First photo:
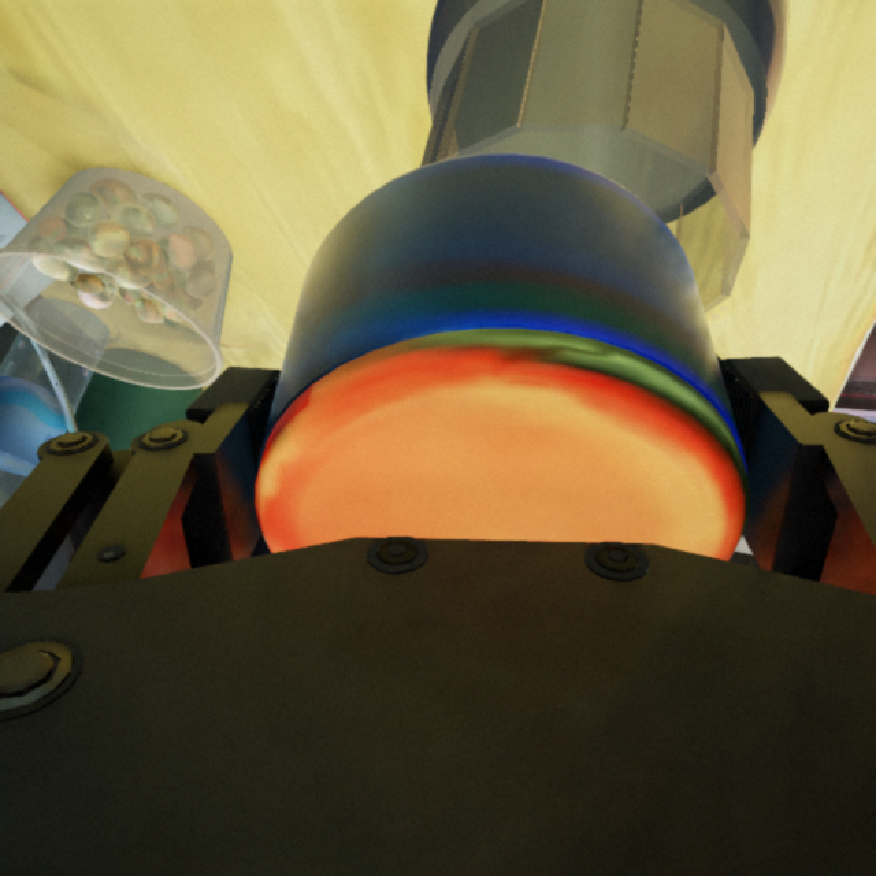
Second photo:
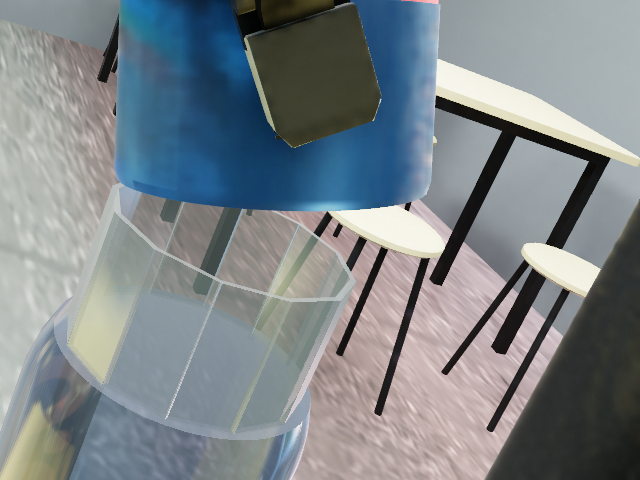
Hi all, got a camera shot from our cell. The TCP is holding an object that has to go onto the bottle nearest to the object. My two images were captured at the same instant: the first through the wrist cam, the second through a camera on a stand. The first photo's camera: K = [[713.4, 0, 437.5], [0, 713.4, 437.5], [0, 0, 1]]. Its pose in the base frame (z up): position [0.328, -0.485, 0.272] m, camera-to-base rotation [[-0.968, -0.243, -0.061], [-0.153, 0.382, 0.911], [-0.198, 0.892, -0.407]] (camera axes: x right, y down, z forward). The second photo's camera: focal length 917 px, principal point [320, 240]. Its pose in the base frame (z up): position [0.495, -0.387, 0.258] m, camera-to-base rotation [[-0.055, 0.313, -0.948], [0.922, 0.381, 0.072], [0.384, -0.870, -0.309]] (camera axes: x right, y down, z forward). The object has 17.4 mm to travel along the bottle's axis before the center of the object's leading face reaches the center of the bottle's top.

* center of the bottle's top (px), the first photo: [568, 258]
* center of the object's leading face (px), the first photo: [494, 338]
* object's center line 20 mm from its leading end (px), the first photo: [494, 426]
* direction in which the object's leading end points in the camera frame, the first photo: [0.05, -0.73, 0.68]
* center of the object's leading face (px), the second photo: [273, 179]
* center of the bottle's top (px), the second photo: [236, 234]
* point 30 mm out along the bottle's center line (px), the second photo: [288, 108]
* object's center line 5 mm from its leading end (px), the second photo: [274, 154]
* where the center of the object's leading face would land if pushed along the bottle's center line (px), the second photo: [243, 253]
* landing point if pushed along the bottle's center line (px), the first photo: [511, 254]
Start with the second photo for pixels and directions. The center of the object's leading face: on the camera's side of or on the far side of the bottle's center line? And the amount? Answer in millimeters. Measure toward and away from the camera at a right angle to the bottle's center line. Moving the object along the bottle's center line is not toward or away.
9 mm to the camera's side
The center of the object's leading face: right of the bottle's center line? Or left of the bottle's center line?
right
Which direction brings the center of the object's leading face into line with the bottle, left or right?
left
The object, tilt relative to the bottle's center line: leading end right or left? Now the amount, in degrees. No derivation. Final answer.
20° right
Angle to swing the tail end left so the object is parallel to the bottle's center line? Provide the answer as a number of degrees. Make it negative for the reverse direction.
-20
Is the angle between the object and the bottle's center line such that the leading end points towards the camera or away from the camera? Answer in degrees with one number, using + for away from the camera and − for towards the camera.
-5
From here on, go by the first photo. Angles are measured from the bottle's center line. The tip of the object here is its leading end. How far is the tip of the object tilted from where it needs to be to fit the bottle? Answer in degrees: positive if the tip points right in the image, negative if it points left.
-8°
